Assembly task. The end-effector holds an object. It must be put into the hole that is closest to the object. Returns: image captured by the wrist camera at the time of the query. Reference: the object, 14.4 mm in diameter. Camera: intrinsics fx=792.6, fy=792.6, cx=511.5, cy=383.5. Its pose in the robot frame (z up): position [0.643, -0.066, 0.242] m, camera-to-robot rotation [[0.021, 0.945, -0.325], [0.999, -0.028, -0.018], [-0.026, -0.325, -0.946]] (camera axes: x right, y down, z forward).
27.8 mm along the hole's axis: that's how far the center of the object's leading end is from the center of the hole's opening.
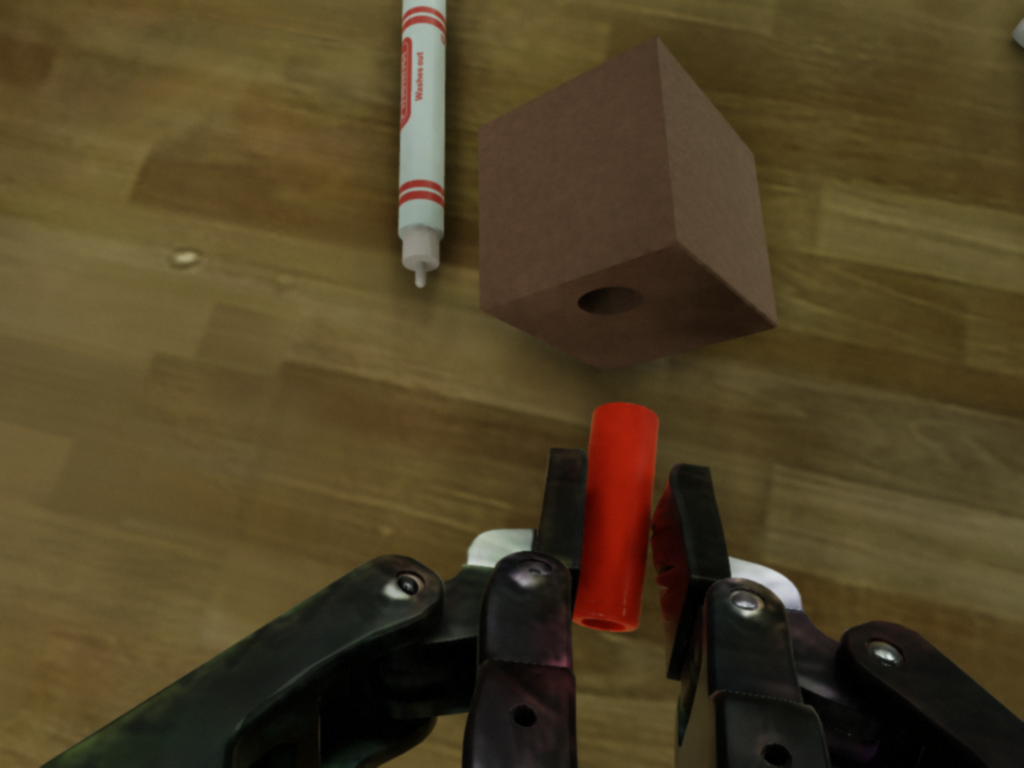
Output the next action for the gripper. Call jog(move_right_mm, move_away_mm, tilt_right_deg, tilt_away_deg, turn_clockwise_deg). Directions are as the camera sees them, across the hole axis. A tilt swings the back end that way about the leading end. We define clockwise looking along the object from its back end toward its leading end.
jog(-1.6, -0.3, 9, 10, 0)

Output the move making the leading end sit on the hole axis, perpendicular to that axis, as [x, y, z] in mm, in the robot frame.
[0.0, -1.6, 0.1]

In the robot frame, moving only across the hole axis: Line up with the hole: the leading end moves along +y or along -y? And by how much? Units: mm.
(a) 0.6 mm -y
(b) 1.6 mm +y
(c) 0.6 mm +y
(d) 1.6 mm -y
d

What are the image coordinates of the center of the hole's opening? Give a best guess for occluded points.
[610, 301]

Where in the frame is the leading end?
[625, 416]

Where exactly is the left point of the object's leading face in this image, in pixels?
[592, 414]

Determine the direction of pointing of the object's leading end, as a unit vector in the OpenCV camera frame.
[0.16, -0.88, 0.45]

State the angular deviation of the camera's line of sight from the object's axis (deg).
64°

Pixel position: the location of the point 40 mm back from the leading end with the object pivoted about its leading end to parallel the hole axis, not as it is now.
[639, 606]

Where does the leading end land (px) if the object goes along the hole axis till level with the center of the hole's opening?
[617, 301]
